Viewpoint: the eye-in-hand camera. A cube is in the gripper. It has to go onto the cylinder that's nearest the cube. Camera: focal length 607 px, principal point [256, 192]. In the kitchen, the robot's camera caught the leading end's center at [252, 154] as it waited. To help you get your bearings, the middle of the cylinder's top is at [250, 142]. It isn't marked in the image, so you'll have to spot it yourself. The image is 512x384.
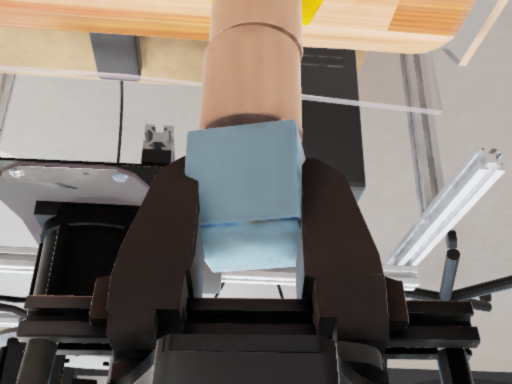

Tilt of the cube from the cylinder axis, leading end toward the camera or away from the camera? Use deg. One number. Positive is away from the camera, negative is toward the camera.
+2
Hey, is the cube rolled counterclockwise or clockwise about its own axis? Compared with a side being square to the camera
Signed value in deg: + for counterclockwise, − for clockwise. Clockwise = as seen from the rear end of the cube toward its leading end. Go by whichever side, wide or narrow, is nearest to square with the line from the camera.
+12
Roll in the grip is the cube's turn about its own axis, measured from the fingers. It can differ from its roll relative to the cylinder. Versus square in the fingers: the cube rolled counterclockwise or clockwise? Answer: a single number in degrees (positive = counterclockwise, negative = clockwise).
+12
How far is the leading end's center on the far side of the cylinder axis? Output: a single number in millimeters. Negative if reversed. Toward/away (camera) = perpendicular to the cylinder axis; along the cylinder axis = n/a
+0.8
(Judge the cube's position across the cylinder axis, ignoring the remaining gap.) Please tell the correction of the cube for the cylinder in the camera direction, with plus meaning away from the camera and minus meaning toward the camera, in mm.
-0.8 mm
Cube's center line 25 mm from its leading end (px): [250, 236]
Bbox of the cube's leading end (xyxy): [186, 117, 310, 185]
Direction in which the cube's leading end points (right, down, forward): [0.01, -0.87, 0.48]
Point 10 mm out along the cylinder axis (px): [249, 173]
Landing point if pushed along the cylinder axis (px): [252, 144]
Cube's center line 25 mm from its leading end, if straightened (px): [250, 237]
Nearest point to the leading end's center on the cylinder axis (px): [250, 152]
